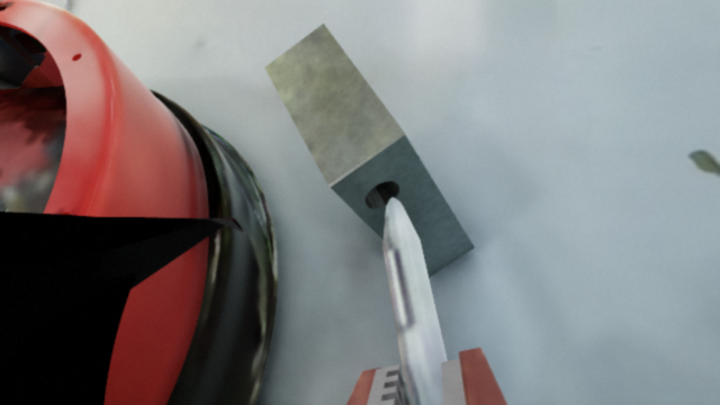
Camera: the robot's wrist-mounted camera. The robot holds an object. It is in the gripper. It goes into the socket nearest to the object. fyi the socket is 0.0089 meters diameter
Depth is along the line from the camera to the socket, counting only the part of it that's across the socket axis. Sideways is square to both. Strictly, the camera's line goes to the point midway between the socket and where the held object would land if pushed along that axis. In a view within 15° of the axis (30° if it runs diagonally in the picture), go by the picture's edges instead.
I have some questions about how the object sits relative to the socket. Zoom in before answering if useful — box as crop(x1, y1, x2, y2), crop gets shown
crop(350, 170, 500, 320)
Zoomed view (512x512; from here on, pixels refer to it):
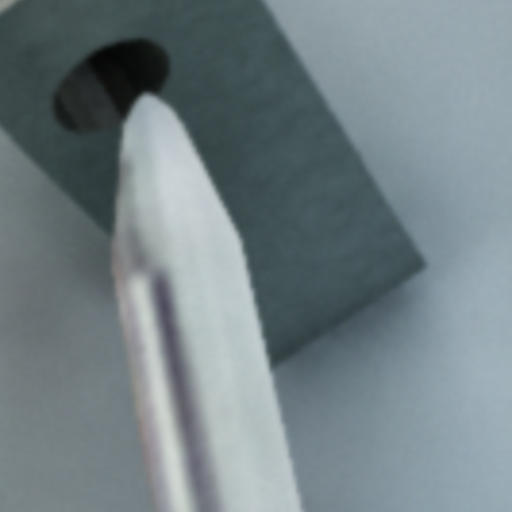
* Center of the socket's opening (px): (111, 87)
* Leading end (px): (146, 98)
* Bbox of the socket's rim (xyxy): [52, 39, 169, 132]
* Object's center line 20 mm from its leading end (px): (192, 339)
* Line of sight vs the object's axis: 48°
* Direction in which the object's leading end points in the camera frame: [-0.10, -0.73, 0.67]
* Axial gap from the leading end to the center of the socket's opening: 2.0 mm
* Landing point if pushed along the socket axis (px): (133, 78)
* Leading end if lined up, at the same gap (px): (124, 107)
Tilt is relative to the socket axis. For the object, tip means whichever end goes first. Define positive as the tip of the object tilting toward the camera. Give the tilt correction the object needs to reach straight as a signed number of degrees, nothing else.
9
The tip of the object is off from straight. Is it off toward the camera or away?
away
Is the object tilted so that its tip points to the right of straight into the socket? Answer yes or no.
yes
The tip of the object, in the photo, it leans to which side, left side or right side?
right
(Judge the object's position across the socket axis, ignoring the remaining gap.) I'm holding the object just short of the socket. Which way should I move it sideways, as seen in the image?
Left.
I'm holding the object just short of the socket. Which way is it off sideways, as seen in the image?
Right.
